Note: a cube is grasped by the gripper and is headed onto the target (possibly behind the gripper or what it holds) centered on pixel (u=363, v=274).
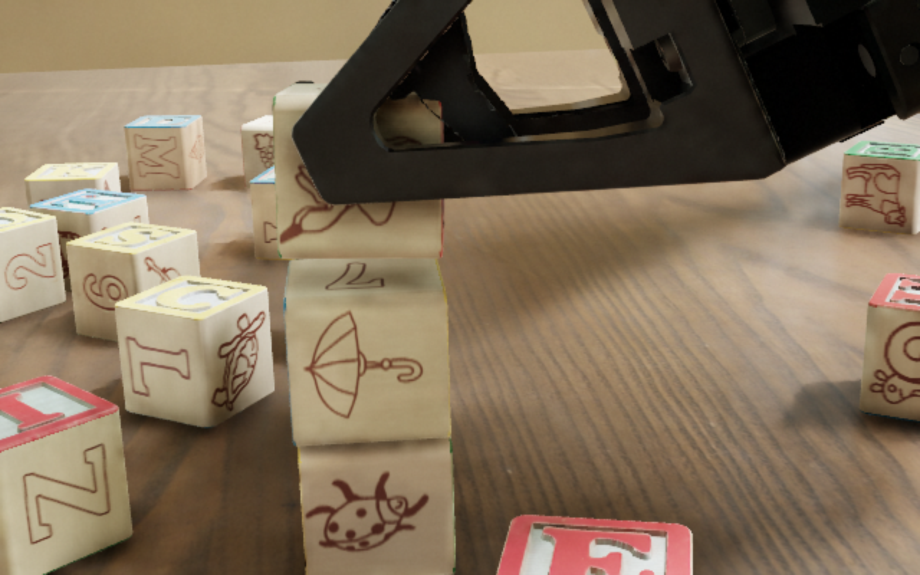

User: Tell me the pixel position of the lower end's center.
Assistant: (366, 244)
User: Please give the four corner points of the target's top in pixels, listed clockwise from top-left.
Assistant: (288, 257), (436, 250), (447, 292), (282, 300)
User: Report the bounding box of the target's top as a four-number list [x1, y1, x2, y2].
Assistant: [282, 250, 447, 300]
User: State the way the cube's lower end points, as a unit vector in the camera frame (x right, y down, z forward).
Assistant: [0.00, 0.97, 0.24]
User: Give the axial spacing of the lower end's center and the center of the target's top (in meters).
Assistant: 0.0066 m
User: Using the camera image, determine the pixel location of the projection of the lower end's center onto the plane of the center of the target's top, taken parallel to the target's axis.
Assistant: (367, 277)
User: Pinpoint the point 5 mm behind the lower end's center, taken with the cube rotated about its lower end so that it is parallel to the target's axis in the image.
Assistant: (364, 219)
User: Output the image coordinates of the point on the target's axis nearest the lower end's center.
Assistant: (362, 241)
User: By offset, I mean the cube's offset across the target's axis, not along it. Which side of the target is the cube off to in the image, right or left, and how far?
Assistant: Right, 0.7 mm
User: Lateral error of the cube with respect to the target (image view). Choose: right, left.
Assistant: Right
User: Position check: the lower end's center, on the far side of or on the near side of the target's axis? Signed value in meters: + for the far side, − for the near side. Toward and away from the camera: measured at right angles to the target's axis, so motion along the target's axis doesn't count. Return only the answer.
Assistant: -0.0025
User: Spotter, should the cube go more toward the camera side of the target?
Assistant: No
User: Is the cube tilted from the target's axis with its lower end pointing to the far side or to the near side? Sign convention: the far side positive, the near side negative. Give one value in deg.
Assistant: -4
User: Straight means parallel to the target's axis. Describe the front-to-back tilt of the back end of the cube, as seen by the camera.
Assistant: Leaning away from the camera
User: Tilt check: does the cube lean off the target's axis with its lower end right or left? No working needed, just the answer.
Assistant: left
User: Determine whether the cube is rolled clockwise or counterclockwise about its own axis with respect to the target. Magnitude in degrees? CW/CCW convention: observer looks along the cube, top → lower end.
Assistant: clockwise, 5°
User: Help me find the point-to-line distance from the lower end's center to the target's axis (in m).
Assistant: 0.0026 m
